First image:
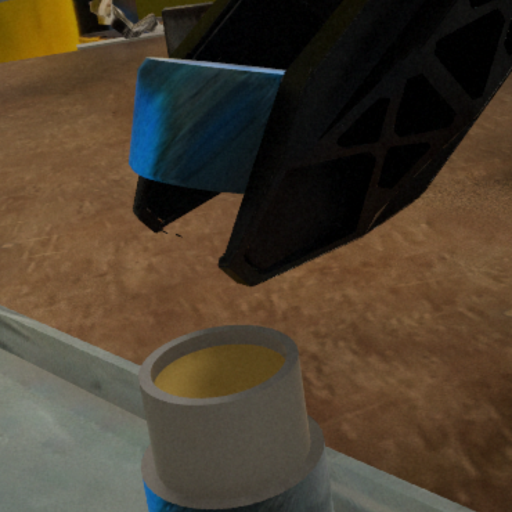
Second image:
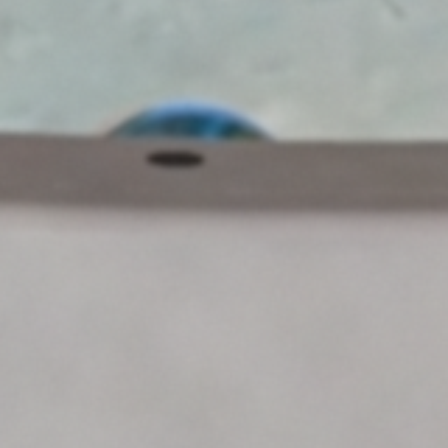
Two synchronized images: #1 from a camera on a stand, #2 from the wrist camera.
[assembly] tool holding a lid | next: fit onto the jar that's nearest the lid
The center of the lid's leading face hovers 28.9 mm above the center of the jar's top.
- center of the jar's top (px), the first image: (218, 361)
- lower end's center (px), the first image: (227, 177)
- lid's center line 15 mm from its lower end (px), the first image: (236, 88)
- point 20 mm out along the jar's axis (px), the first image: (200, 250)
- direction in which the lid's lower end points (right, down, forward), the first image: [-0.11, 0.99, 0.11]
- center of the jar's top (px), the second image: (155, 187)
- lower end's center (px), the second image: (187, 226)
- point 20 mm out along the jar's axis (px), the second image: (150, 168)
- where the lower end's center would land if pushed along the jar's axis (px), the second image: (189, 245)
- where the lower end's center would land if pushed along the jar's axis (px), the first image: (250, 333)
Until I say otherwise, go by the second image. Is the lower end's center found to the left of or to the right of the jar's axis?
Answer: right
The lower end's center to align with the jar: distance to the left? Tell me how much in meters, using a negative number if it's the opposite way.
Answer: 0.0053
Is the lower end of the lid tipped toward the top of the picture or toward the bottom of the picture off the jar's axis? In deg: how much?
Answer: up, 16 degrees
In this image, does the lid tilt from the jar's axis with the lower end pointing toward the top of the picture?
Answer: yes
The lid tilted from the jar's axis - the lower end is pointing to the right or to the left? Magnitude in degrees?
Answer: left, 1 degree
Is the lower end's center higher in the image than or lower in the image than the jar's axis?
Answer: lower
